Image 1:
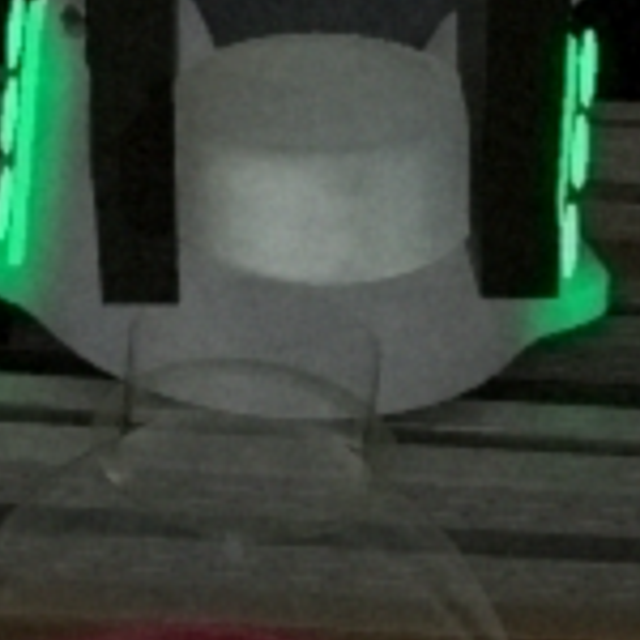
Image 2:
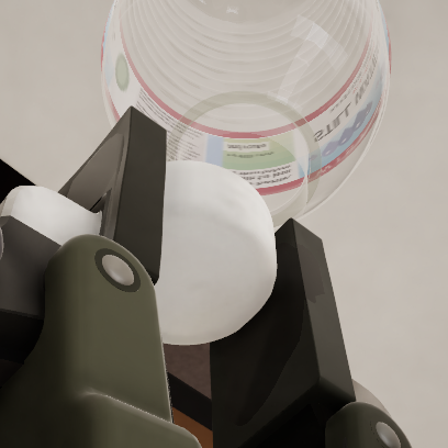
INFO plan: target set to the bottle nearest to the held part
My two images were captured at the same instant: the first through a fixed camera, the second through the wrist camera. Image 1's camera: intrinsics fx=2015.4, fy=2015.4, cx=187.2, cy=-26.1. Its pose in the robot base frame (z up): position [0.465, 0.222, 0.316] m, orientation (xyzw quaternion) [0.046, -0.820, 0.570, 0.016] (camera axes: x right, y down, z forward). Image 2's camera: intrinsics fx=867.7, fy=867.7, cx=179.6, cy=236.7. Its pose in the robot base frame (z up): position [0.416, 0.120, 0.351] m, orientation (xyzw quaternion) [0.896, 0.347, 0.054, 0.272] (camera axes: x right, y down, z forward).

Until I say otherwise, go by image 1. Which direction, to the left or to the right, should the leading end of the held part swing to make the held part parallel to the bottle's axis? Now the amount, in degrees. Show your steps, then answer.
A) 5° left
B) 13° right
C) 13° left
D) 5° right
Leading end at (318, 206)
10 mm back along its center line: (319, 105)
If it were straight, that would be at (330, 105)
The difference has a component of 10.6 px to the left
At about 11.38 px/mm, that's 10.6 / 11.38 = 0.9 mm
Its back end leans asin(0.9 / 10) = 5° that way, so its leading end points to the right
=> A

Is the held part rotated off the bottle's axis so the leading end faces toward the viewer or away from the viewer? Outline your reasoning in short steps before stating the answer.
Leading end at (318, 206)
10 mm back along its center line: (319, 105)
If it were straight, that would be at (330, 105)
The difference has a component of 1.3 px toward the viewer
At about 4.59 px/mm, that's 1.3 / 4.59 = 0.3 mm
Its back end leans asin(0.3 / 10) = 2° that way, so its leading end points away from the viewer
=> Away

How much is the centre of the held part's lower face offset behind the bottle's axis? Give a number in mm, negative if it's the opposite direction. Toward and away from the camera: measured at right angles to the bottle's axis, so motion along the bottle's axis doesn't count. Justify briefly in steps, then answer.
Image 1: leading end at (318, 206), bottle at (255, 341)
Image 2: leading end at (184, 236), bottle at (240, 193)
Let g be the gap along the axis, d the offset away from image 1's camera, and s the offset to the right in image 1
s ≈ 4.3 mm
In image 1 it looks 12.5 mm out along the axis: 0.86 g + 0.51 d - 0.01 s = 12.5
In image 2 it looks -8.4 mm across the axis (right is positive): -0.67 d - 0.75 s = -8.4
Solving: g = 10.0 mm, d = 7.7 mm
=> +7.7
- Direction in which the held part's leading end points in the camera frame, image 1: [0.02, 0.93, 0.37]
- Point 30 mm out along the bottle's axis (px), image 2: (233, 298)
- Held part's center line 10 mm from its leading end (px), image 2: (184, 274)
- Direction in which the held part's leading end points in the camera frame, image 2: [0.01, -0.56, 0.83]
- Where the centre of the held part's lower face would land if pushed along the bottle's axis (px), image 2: (189, 205)
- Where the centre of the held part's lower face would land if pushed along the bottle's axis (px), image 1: (307, 303)

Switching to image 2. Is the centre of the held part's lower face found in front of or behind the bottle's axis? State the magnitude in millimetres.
Behind, 3.4 mm

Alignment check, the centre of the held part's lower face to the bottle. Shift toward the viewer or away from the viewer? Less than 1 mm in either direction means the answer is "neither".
Toward
